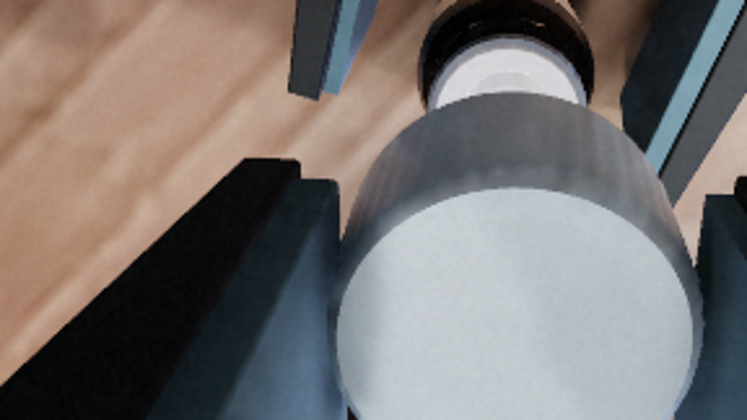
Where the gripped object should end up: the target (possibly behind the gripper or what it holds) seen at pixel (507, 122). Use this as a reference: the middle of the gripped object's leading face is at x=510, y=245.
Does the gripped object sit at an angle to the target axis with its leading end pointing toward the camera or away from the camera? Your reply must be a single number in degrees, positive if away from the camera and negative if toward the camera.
-4
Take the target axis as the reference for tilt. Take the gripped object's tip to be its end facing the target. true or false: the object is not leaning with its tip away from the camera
true
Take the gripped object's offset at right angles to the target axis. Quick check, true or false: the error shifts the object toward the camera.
False
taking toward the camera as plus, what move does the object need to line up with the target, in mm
+2.1 mm
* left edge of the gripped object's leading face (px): x=350, y=251
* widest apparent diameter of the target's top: 146 px
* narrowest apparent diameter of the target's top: 140 px
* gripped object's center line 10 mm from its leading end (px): x=512, y=306
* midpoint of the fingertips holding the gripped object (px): x=509, y=352
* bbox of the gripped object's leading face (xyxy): [349, 89, 671, 377]
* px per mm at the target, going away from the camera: 8.4
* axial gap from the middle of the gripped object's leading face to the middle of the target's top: 31.4 mm
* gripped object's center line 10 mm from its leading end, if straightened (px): x=512, y=298
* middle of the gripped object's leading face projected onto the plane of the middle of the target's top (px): x=506, y=139
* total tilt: 4 degrees
